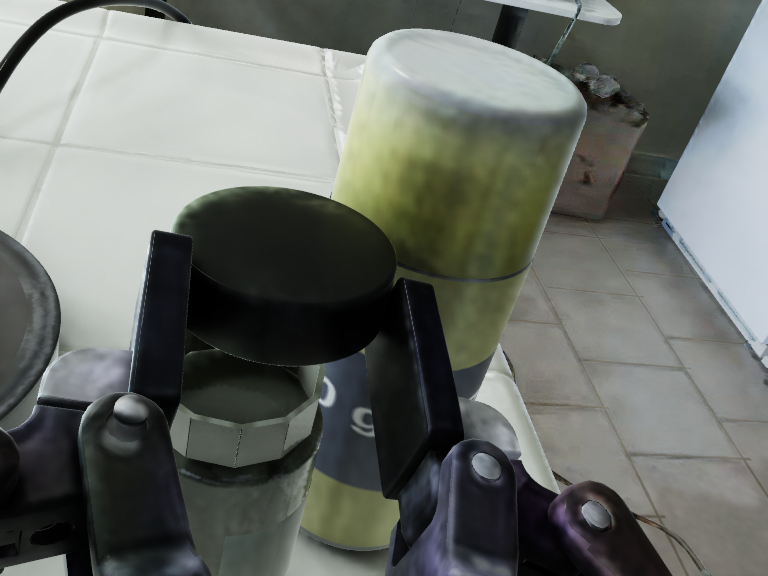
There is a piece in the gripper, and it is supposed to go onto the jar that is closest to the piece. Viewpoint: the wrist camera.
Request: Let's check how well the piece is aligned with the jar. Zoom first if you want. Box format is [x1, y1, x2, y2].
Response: [50, 70, 470, 490]
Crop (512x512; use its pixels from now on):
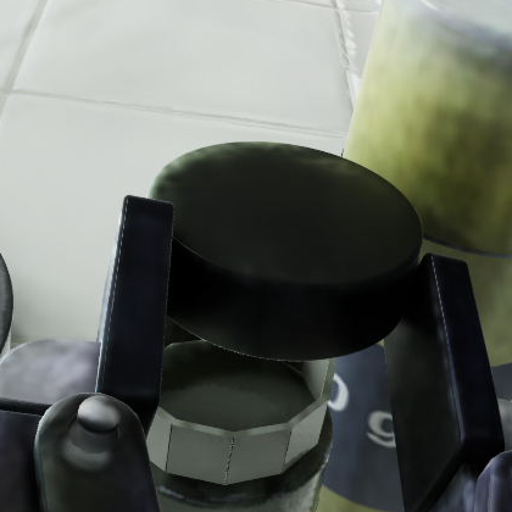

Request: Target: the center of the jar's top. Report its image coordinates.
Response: [230, 356]

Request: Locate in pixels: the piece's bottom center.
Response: [277, 278]

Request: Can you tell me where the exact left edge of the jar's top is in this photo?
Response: [118, 338]

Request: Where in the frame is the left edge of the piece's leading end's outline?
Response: [143, 257]

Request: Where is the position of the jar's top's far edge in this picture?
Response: [243, 290]

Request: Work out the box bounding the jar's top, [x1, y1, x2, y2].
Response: [117, 289, 335, 436]

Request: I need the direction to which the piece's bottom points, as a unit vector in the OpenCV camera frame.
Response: [-0.20, 0.81, 0.55]

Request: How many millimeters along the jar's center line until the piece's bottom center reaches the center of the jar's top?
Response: 17.6 mm

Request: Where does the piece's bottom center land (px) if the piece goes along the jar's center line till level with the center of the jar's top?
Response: [262, 356]

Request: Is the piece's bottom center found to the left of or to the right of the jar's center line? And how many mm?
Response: 5.5 mm right

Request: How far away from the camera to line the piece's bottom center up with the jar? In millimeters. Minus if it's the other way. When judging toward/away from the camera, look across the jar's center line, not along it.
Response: -1.6

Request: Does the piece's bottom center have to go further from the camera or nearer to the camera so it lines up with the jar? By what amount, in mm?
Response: 1.6 mm nearer

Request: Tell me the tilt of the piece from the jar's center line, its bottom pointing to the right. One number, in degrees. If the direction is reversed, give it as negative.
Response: 2

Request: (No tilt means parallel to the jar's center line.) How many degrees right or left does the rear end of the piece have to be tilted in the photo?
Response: 2° right.

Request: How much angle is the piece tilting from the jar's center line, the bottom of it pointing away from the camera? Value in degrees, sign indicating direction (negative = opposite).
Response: -1

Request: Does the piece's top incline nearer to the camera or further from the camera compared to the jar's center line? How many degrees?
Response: 1° further

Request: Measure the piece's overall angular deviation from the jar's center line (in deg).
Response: 2
